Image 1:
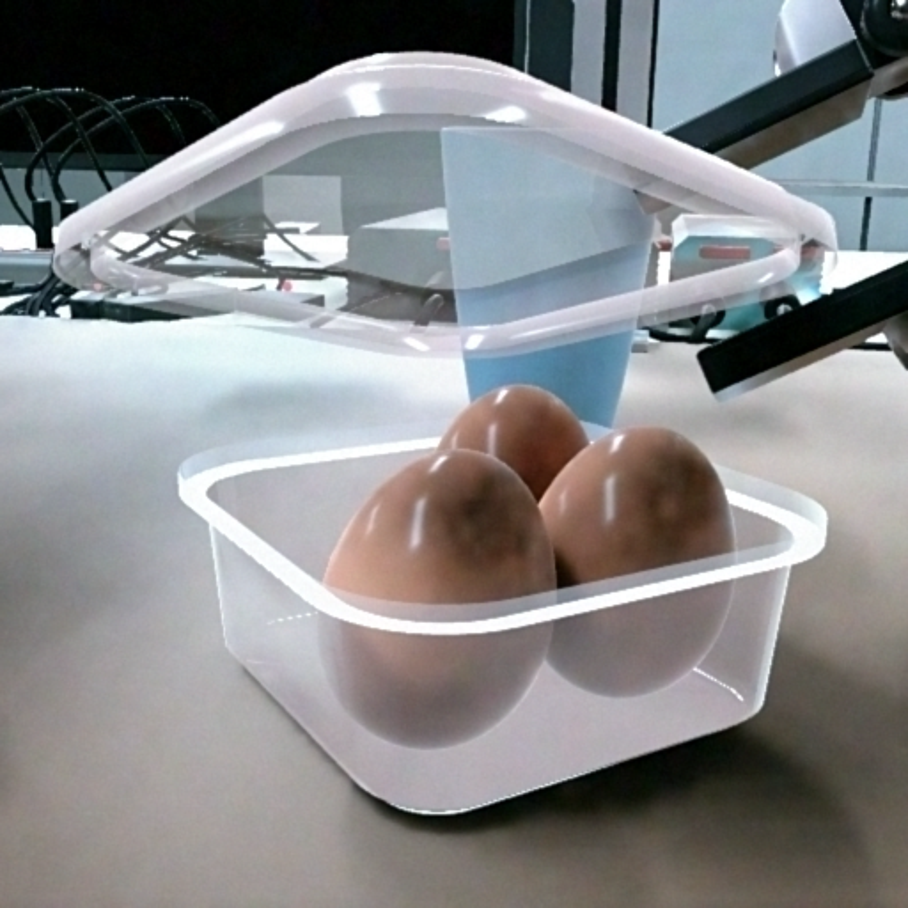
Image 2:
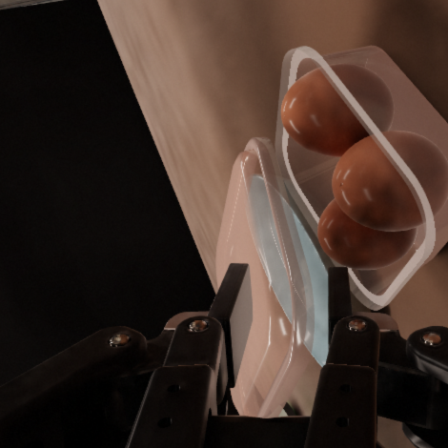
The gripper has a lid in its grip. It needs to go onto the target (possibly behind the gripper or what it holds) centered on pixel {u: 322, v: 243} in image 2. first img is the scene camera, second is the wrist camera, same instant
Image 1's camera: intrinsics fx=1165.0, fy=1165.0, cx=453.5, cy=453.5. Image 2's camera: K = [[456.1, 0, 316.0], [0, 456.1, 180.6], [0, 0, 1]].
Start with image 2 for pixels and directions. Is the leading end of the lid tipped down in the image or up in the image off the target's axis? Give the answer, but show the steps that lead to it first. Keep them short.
Leading end at [263, 279]
10 mm back along its center line: [240, 281]
If it were straight, that would be at [242, 289]
The difference has a component of 8.7 px up in the image
At about 2.34 px/mm, that's 8.7 / 2.34 = 3.7 mm
Its tail end leans asin(3.7 / 10) = 22° that way, so its leading end points down in the image
So: down

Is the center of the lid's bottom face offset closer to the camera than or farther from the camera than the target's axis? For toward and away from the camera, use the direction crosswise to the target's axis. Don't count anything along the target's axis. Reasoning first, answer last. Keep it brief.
Image 2: leading end at [263, 279], target at [322, 243]
Image 1: leading end at [439, 276], target at [457, 454]
Let g be the gap along the axis, d the offset away from image 2's camera, and s the offset downward in image 2
s ≈ 2.6 mm
In image 2 it looks 30.3 mm out along the axis: 0.94 g + 0.33 d = 30.3
In image 1 it looks -3.6 mm across the axis (right is positive): -0.97 d + 0.23 s = -3.6
Solving: g = 30.7 mm, d = 4.3 mm
So: farther

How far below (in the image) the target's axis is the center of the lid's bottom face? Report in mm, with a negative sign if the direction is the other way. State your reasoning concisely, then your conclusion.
Leading end at [263, 279], target at [322, 243]
Gap along the axis ≈ 30.6 mm
Pushed straight on, it lands at [322, 250]
Its miss has a component of 5.6 px down in the image
Scale that way ≈ 2.19 px/mm
Offset = 5.6 / 2.19 = 2.6 mm
So: 2.6

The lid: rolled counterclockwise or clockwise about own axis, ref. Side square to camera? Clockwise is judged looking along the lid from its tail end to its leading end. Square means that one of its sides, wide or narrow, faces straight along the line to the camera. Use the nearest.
counterclockwise
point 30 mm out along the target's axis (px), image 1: [461, 278]
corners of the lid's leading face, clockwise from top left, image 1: [6, 281], [398, 72], [896, 271], [457, 368]
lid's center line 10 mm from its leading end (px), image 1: [439, 217]
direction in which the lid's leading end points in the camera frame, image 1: [-0.01, 0.99, -0.13]
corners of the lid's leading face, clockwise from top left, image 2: [264, 115], [326, 332], [261, 446], [231, 253]
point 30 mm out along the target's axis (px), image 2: [263, 272]
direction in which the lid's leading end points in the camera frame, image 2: [0.93, 0.02, 0.36]
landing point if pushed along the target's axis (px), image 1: [436, 459]

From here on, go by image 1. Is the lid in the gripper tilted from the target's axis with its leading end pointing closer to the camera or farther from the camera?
closer

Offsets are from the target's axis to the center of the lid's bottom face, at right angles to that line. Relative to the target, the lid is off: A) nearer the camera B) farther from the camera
A

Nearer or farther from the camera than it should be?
nearer
